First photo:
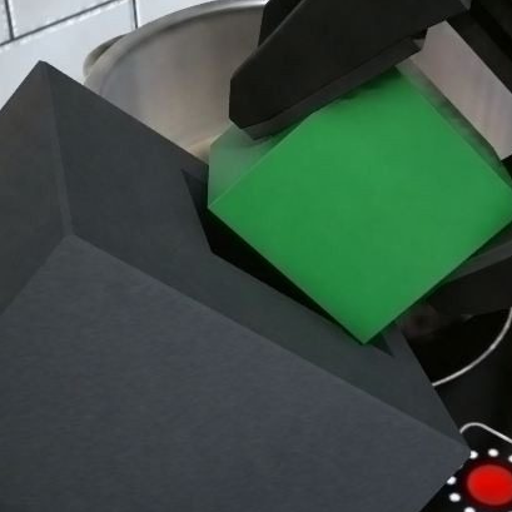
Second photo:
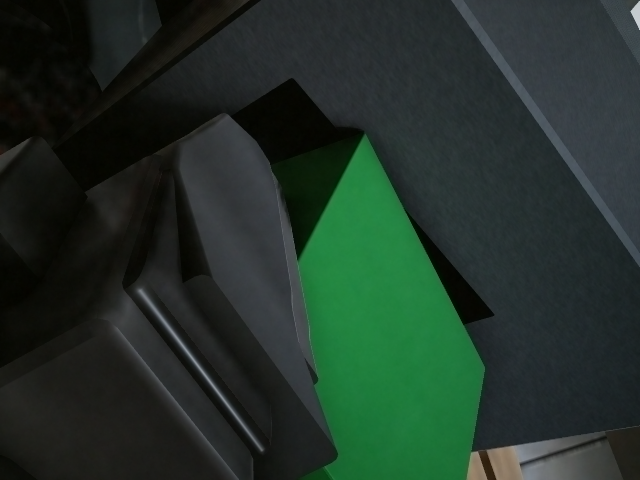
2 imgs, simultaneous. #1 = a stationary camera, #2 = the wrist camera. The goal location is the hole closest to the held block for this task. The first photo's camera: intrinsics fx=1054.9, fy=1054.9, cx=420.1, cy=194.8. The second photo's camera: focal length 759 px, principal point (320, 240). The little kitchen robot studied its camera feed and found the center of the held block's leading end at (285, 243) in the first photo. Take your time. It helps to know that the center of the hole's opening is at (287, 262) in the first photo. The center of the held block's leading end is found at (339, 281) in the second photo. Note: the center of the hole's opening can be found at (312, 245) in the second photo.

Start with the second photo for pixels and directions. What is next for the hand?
Swing the held block's back end 8 degrees away from the viewer, pivoting on its leading end. Twist it 10 degrees anticlockwise, as seen from its back end. Move the held block 5.2 mm to the left. Then slide it straight in.
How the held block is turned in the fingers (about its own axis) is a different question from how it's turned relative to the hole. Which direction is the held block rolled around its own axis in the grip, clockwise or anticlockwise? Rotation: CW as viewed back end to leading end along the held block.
clockwise
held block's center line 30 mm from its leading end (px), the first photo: (412, 132)
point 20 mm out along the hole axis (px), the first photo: (358, 180)
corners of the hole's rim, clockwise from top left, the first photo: (180, 167), (345, 270), (395, 358), (211, 252)
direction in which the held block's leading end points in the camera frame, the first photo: [-0.75, 0.64, 0.17]
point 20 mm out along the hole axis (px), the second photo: (260, 361)
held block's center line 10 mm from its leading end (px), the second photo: (318, 331)
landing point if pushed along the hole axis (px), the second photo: (347, 261)
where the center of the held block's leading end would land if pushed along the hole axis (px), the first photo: (271, 258)
